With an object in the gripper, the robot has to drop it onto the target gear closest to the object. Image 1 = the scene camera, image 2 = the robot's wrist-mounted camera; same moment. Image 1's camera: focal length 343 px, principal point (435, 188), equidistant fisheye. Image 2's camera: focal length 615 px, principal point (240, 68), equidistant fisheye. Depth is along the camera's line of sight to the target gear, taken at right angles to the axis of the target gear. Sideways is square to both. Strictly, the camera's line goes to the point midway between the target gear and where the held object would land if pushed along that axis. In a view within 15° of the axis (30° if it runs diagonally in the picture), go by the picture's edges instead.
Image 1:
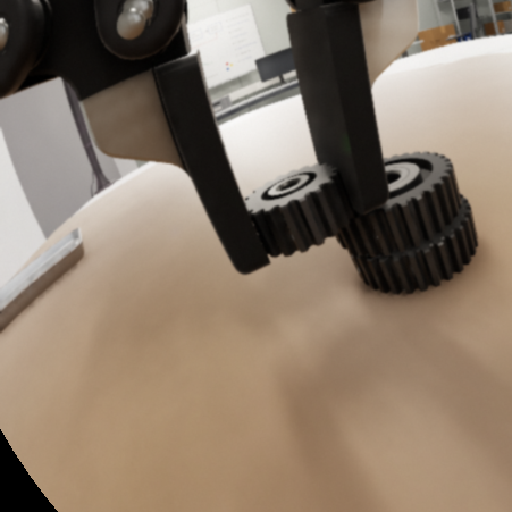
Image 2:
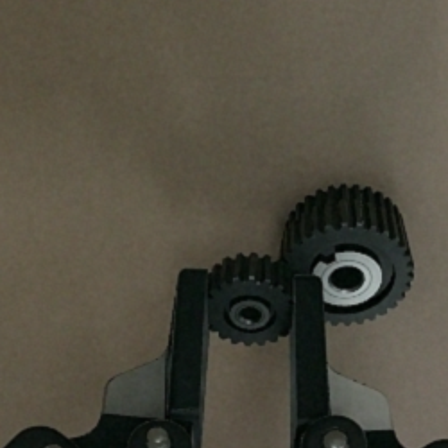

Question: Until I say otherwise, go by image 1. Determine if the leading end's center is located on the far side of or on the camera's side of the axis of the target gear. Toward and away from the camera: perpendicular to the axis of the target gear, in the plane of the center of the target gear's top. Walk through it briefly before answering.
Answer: Image 1: leading end at (305, 226), target gear at (385, 178)
Image 2: leading end at (251, 287), target gear at (346, 280)
Let g be the gap along the axis, d the offset away from image 1's camera, and s the offset to the right in image 1
s ≈ -20.5 mm
In image 1 it looks -4.0 mm out along the axis: 0.93 g + 0.35 d + 0.05 s = -4.0
In image 2 it looks 0.1 mm out along the axis: 0.65 g - 0.69 d + 0.32 s = 0.1
Solving: g = 0.3 mm, d = -9.4 mm
So: camera's side

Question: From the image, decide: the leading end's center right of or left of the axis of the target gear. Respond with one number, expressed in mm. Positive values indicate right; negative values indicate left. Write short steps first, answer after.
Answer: Leading end at (305, 226), target gear at (385, 178)
Gap along the axis ≈ 0.4 mm
Pushed straight on, it lands at (306, 227)
Its miss has a component of 91.7 px left
Scale that way ≈ 4.48 px/mm
Offset = 91.7 / 4.48 = 20.5 mm
So: -20.5

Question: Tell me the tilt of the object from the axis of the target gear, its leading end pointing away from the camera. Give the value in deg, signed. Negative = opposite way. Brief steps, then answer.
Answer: If it were straight, the object would be seen about 67° from end-on
It's seen about 67° from end-on
Its tail end leans 67 - 67 = 0°
So: 0
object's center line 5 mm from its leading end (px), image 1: (296, 205)
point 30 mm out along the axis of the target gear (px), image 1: (346, 54)
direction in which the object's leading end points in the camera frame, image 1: [0.23, 0.89, 0.41]
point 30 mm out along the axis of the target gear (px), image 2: (353, 375)
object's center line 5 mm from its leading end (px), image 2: (250, 301)
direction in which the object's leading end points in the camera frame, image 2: [0.07, -0.35, 0.93]
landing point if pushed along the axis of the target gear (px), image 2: (251, 286)

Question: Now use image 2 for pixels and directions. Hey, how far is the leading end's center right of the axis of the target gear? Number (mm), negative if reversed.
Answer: -22.4
